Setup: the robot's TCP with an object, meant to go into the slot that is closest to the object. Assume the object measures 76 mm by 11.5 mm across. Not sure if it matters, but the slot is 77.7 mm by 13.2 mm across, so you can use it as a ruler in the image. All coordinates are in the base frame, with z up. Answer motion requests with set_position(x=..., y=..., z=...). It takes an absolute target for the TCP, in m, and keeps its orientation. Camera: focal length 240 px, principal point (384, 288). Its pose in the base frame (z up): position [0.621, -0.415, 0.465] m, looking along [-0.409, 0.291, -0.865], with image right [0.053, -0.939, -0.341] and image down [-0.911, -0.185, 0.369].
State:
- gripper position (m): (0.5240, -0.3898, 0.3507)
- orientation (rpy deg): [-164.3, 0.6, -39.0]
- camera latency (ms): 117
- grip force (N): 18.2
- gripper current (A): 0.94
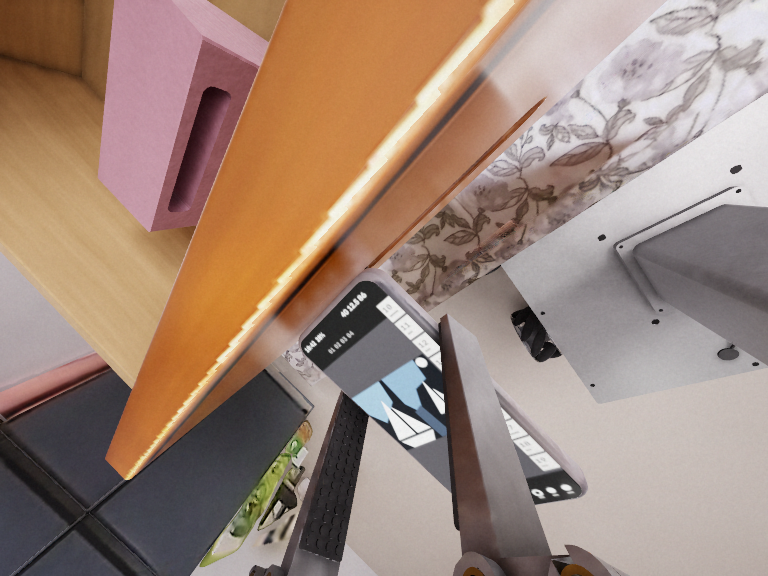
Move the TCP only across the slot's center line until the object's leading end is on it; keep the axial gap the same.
set_position(x=0.5230, y=-0.3889, z=0.3487)
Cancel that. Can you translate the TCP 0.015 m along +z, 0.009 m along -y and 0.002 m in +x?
set_position(x=0.5260, y=-0.3988, z=0.3657)
